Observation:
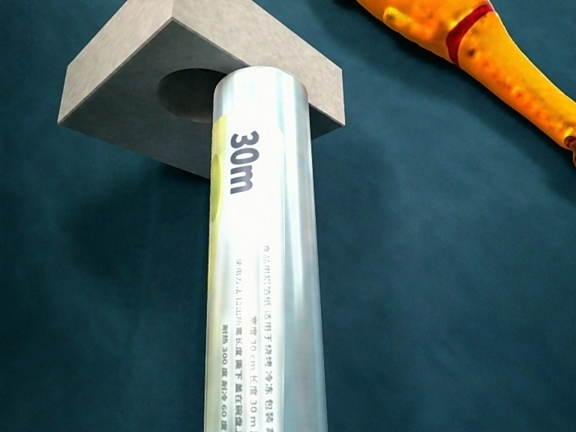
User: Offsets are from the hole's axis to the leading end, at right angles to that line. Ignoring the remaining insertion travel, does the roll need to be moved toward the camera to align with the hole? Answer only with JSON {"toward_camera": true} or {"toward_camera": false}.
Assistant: {"toward_camera": false}

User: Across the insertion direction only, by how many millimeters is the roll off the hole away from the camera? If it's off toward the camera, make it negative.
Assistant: -6.6 mm

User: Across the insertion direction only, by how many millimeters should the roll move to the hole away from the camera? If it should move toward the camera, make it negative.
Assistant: +6.6 mm

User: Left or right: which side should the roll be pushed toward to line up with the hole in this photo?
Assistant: left

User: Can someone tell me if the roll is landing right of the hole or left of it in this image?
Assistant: It's landing right of it.
